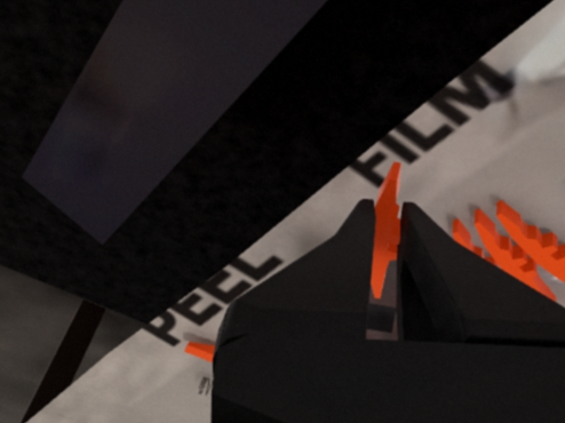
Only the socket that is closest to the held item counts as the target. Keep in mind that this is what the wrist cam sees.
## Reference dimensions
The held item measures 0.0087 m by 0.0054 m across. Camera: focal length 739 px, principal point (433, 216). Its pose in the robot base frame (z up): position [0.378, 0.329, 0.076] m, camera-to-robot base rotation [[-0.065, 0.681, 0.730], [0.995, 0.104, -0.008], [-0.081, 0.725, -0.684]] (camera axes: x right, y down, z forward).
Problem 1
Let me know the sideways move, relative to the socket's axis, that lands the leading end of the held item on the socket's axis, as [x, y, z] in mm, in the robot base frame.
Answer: [0.0, -0.3, -2.0]
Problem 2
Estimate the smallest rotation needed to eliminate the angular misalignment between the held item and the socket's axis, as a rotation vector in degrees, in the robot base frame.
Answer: [0, -4, 0]
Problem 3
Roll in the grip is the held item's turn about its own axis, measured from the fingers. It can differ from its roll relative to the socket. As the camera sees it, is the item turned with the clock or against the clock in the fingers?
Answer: with
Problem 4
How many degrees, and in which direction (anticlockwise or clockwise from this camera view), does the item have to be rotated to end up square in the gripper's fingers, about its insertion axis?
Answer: 10°, anticlockwise
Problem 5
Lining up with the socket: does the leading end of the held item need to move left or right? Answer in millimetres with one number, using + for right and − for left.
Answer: 0
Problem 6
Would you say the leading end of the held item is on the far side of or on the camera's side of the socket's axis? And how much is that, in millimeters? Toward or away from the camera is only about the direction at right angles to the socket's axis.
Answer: 2 mm to the camera's side
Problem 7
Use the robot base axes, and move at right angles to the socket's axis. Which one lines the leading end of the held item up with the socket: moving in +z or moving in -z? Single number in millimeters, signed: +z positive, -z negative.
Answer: -2
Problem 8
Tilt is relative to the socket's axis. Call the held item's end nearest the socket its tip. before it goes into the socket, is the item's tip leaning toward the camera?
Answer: no
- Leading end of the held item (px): (378, 289)
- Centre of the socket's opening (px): (372, 316)
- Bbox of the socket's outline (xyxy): [349, 300, 396, 333]
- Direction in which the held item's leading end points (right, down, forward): [-0.15, 0.62, 0.77]
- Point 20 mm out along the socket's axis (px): (380, 274)
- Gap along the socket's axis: 16 mm
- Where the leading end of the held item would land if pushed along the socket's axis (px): (373, 322)
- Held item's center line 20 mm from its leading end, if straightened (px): (386, 242)
